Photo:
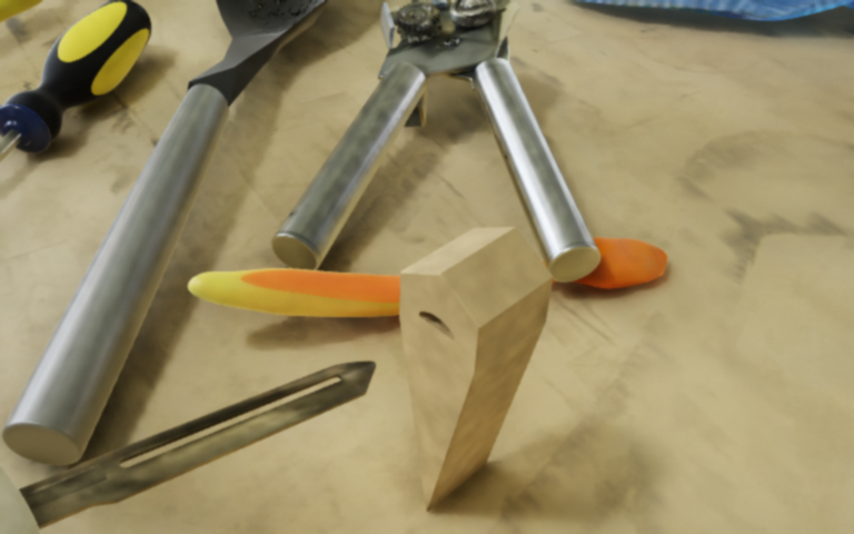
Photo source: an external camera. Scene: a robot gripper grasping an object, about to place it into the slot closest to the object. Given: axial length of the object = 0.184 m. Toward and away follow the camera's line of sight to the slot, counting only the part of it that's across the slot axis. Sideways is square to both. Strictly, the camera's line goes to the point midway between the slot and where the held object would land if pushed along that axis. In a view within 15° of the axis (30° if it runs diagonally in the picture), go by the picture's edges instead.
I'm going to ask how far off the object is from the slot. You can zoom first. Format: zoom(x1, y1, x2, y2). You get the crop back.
zoom(240, 260, 470, 490)
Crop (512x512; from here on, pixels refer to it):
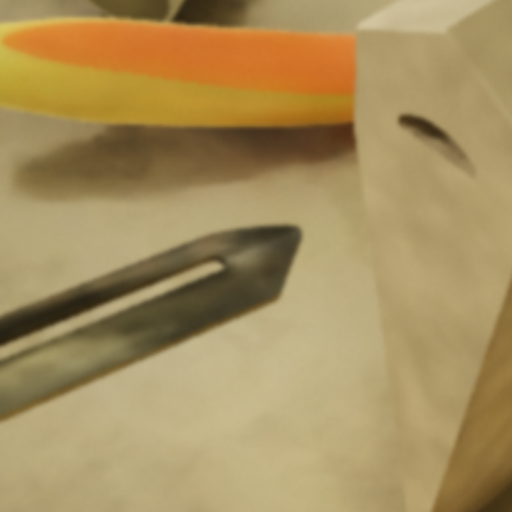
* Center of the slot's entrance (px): [437, 139]
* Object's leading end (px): [299, 231]
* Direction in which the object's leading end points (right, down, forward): [0.69, -0.25, 0.67]
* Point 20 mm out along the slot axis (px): [280, 244]
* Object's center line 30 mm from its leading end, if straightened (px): [27, 412]
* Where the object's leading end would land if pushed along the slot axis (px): [435, 140]

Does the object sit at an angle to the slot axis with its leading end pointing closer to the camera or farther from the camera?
Farther

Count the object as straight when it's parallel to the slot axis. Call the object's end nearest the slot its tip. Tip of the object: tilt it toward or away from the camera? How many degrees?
Toward, 10°

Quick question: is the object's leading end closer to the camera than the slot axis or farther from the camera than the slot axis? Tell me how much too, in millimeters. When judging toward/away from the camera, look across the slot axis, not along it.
0 mm
